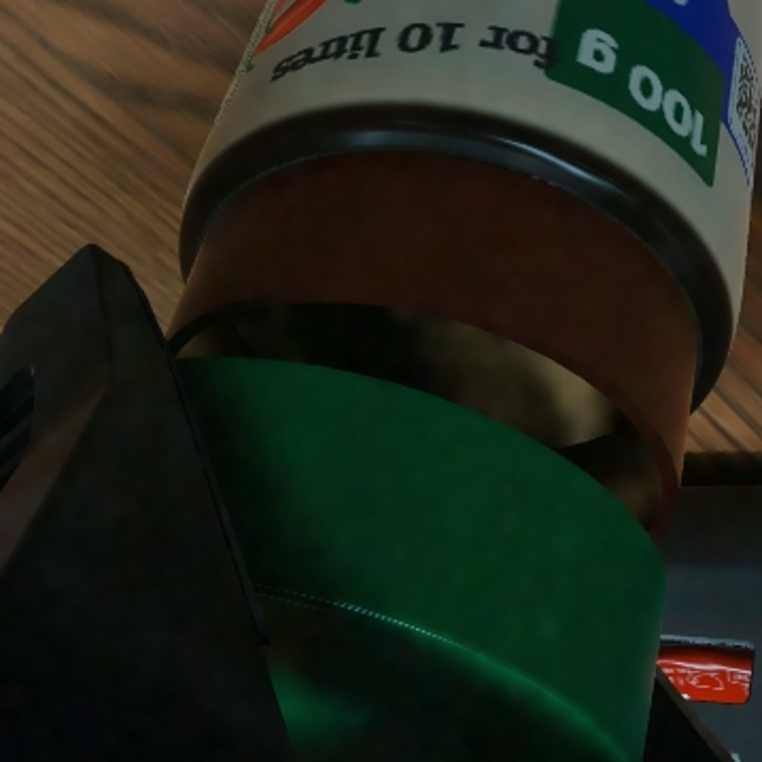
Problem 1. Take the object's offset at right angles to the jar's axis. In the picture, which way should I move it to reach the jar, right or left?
right
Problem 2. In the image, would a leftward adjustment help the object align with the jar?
No
